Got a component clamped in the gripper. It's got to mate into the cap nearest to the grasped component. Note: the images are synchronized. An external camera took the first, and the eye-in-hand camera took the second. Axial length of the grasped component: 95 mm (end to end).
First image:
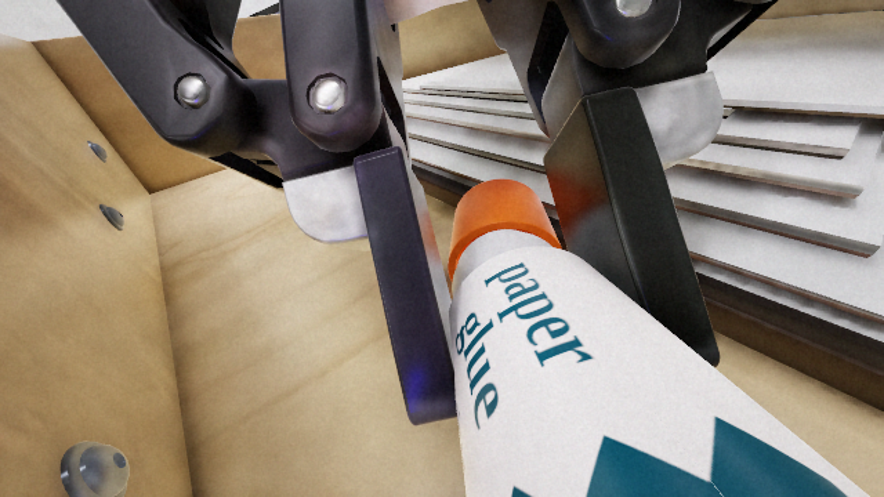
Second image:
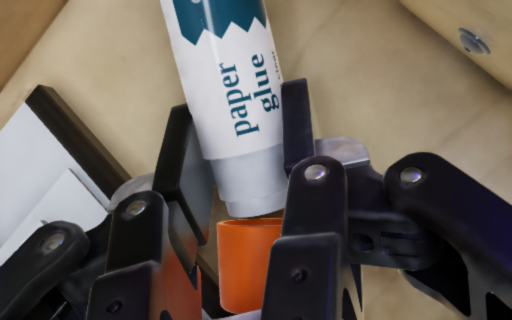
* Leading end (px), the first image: (502, 274)
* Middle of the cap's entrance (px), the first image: (504, 270)
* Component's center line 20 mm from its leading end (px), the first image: (532, 330)
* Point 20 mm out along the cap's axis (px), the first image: (513, 340)
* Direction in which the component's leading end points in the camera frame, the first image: [-0.05, -0.37, 0.93]
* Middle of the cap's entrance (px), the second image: (264, 221)
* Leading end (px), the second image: (264, 204)
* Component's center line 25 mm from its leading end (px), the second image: (242, 118)
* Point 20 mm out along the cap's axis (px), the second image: (263, 152)
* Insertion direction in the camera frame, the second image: [0.02, 1.00, -0.03]
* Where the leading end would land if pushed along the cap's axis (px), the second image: (264, 223)
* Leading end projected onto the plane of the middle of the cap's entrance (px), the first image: (500, 258)
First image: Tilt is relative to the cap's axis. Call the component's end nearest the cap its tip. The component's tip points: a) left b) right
a
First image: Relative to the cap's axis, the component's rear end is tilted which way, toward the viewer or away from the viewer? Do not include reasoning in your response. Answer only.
Toward
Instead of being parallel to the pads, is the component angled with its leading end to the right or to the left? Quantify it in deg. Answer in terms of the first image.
1.2 degrees left
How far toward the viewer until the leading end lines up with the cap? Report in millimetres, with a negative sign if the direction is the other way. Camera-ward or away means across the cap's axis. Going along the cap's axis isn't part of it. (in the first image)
-3.6
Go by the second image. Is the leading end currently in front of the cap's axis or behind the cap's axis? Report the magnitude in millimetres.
3.6 mm in front
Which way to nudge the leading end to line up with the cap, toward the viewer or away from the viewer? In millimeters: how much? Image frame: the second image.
3.6 mm away
